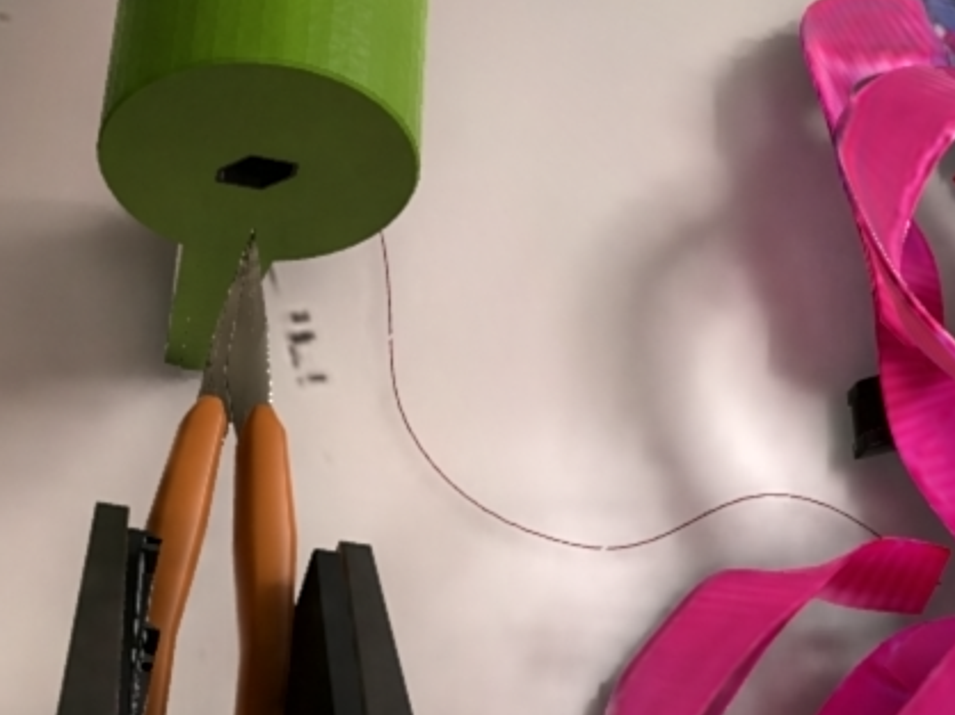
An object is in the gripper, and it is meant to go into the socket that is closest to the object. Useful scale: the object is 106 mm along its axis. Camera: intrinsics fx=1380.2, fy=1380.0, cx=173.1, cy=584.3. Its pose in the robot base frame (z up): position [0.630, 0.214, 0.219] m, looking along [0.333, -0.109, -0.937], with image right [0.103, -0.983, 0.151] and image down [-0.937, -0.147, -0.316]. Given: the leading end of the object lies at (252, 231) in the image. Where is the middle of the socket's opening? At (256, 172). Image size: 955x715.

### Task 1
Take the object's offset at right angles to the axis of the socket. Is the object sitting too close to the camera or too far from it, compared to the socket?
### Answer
Too close

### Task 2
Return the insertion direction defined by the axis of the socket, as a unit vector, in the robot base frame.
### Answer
[1.00, 0.00, 0.00]

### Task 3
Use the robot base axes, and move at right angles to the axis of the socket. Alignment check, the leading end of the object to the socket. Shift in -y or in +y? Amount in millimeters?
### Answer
-y, 0.3 mm

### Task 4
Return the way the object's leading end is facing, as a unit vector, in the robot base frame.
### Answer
[1.00, 0.00, 0.02]

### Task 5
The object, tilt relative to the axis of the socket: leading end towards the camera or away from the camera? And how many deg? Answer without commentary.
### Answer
Towards, 0.9°

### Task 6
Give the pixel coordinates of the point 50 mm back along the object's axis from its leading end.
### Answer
(215, 584)

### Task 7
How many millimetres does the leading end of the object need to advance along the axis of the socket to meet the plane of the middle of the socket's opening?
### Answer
11.8 mm

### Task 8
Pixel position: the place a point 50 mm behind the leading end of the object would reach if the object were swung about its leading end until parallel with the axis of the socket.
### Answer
(217, 582)

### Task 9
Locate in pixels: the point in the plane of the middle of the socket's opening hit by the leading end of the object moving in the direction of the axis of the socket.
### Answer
(259, 158)

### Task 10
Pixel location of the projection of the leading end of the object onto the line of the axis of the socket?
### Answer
(249, 245)
